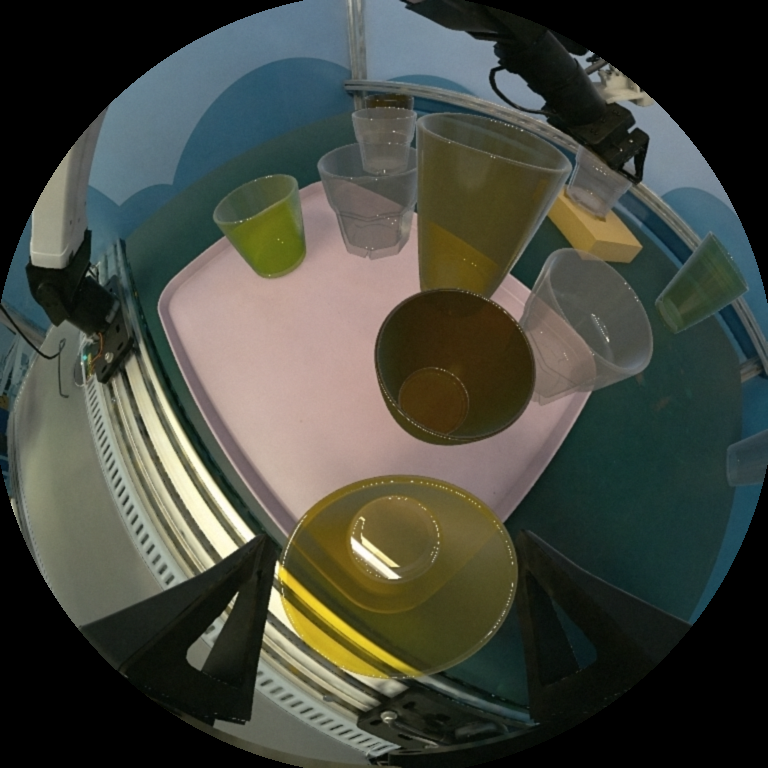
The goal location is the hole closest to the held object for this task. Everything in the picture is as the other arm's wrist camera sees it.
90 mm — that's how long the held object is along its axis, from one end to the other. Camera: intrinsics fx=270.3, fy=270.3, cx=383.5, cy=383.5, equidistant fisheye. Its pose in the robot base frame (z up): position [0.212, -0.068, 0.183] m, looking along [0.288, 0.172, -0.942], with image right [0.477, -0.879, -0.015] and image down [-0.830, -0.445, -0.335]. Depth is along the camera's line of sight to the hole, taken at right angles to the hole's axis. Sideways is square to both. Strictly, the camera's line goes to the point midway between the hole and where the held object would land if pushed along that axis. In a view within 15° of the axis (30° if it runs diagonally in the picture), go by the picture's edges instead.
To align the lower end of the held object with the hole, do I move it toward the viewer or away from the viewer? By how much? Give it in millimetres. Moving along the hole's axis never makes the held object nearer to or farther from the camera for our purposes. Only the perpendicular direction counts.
Can't tell exactly from this view: somewhere between 14.0 mm toward and 6.0 mm away. A closer look or another angle would help.
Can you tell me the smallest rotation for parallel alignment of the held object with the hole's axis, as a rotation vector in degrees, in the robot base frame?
[0, -1, 0]
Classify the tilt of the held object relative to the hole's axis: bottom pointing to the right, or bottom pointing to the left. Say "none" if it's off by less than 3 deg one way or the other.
none
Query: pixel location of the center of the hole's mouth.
(585, 204)
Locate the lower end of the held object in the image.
(585, 202)
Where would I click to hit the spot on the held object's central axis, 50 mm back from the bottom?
(600, 175)
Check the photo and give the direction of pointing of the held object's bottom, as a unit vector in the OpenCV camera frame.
[0.00, 0.34, 0.94]
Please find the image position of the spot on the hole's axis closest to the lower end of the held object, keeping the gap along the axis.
(586, 203)
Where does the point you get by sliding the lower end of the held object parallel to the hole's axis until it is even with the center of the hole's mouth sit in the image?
(584, 203)
